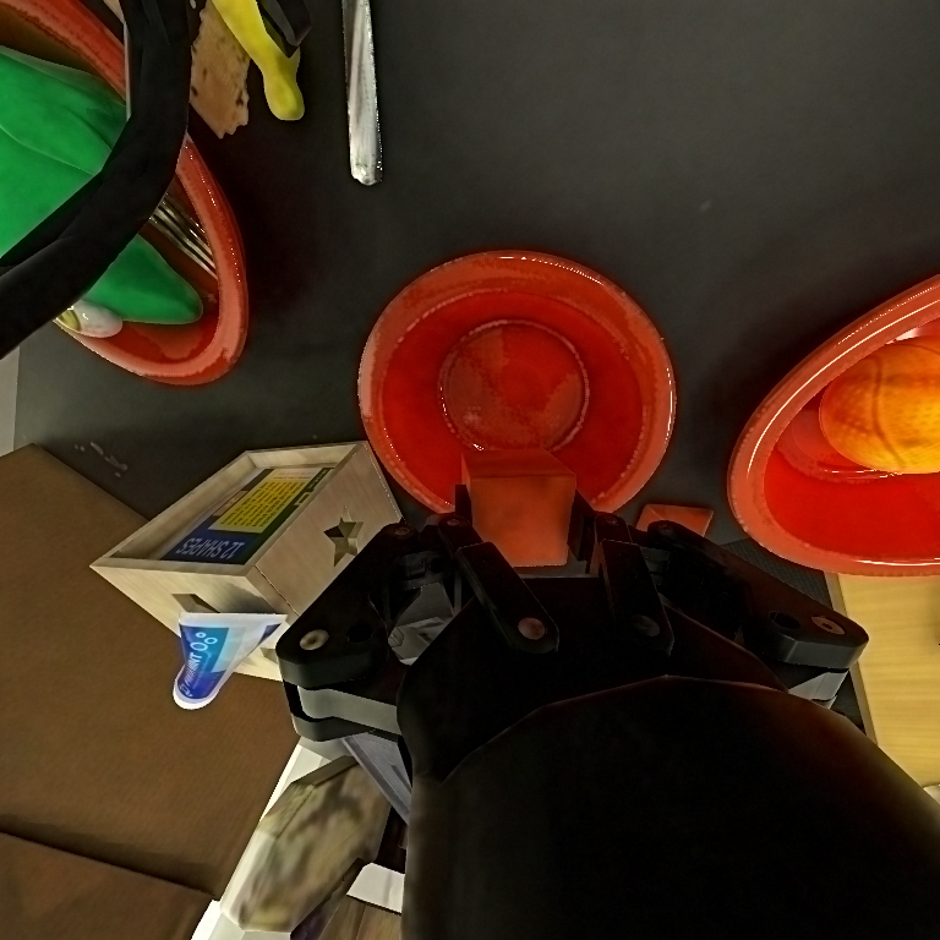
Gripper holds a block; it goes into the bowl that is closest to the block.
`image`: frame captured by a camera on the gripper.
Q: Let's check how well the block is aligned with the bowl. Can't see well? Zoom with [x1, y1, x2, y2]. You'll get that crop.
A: [240, 130, 810, 700]
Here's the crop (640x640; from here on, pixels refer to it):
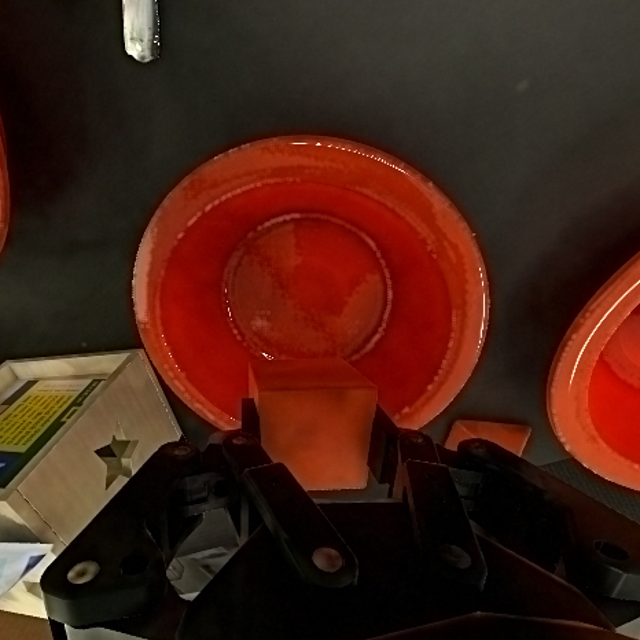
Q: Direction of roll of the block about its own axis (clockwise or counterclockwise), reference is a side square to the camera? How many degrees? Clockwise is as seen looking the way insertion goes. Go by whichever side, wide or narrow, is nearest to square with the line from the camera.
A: Clockwise, 18°
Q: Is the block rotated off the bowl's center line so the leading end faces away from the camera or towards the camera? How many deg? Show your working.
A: Leading end at (294, 402)
30 mm back along its center line: (303, 430)
If it were straight, that would be at (284, 444)
The difference has a component of 14.7 px towards the camera
At about 1.56 px/mm, that's 14.7 / 1.56 = 9.4 mm
Its tail end leans asin(9.4 / 30) = 18° that way, so its leading end points away from the camera
=> Away, 18°
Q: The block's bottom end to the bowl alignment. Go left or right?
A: Left
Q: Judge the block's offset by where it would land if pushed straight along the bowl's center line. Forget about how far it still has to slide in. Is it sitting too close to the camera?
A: No
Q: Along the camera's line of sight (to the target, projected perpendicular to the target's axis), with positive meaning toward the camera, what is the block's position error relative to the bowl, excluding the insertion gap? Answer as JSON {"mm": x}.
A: {"mm": -23.1}
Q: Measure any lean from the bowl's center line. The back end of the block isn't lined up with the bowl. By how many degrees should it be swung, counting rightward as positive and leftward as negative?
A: -13°
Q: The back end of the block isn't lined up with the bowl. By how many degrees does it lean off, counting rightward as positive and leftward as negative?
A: +13°
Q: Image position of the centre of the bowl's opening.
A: (291, 341)
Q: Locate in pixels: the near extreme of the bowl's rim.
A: (329, 182)
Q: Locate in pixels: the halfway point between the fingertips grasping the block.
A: (304, 414)
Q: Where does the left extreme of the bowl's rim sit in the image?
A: (153, 306)
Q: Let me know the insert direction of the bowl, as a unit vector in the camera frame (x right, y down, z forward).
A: [0.22, -0.60, 0.77]
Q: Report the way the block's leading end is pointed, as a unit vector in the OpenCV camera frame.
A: [-0.05, -0.37, 0.93]
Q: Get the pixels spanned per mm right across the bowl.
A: 1.9
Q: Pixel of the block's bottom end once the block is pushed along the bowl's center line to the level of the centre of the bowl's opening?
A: (299, 380)
